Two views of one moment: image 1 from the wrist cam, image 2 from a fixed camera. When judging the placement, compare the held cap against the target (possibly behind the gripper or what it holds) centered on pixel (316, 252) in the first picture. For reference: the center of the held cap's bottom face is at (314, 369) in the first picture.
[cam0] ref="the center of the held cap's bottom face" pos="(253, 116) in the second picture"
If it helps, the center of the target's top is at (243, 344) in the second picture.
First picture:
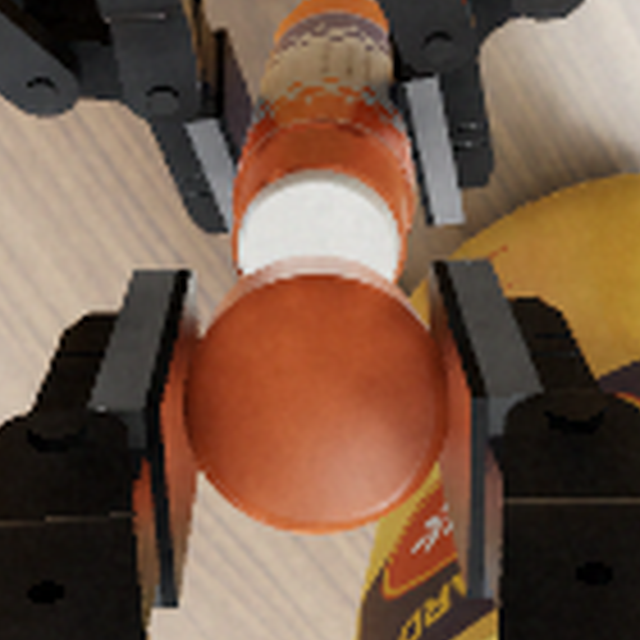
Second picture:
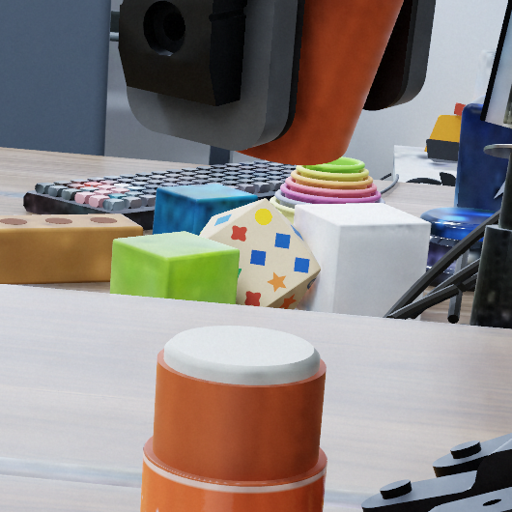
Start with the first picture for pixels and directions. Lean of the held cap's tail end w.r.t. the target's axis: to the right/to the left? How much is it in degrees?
1.5° right

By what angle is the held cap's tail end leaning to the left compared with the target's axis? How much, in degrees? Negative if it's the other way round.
-1.5

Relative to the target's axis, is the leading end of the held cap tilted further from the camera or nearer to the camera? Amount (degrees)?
20.3° further

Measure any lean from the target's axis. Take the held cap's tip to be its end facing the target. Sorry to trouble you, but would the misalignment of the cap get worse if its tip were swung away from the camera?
Yes

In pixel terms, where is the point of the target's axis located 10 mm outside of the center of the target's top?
(312, 283)

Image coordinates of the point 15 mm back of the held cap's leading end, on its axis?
(316, 392)

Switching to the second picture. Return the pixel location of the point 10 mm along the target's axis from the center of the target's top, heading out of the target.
(248, 277)

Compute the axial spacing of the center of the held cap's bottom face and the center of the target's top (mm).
33.0

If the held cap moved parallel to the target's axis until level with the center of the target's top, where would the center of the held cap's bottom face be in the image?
(236, 346)

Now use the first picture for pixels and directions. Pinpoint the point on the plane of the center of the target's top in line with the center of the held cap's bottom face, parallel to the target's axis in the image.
(328, 252)

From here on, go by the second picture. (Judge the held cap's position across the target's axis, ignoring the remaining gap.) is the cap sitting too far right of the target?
no

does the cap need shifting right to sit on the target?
yes
